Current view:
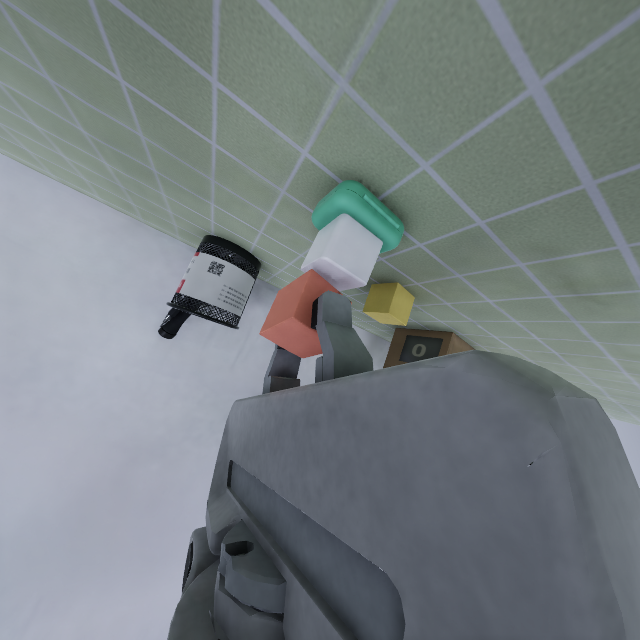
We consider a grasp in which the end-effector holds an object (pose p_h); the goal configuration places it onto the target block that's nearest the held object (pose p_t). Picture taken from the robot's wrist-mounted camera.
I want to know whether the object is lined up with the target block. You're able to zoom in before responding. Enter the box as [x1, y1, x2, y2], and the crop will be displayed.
[250, 240, 380, 370]
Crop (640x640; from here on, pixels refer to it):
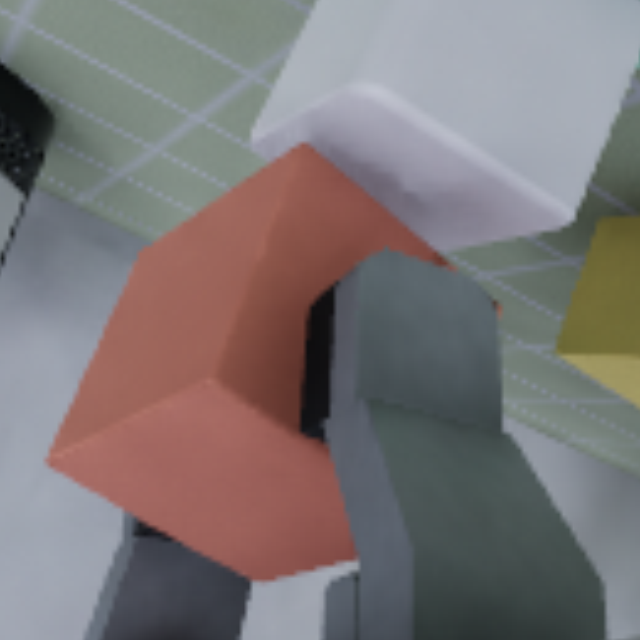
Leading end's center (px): (318, 276)
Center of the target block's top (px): (403, 185)
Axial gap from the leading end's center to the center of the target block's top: 10.8 mm
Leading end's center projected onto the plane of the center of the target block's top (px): (346, 203)

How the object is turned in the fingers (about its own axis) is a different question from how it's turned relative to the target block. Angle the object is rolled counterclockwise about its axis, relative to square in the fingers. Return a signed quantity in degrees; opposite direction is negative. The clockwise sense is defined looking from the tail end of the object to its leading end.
-10.2

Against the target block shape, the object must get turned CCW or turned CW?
CCW

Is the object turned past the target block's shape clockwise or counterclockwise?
clockwise

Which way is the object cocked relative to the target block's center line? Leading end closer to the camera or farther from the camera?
Farther

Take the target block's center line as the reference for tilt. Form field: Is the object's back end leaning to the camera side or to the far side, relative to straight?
The back end leans 21.3° to the camera side.

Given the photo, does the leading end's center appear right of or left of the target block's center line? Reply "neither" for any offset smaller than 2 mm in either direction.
Left

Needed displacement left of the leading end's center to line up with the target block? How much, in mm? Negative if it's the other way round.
-6.0

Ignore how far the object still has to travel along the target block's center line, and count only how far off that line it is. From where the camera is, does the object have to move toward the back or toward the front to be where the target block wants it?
front

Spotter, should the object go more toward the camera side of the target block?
Yes

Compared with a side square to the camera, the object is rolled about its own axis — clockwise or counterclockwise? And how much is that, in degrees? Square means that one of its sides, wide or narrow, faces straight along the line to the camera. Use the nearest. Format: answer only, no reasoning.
31.5° clockwise

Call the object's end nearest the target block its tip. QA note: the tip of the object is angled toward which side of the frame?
Left
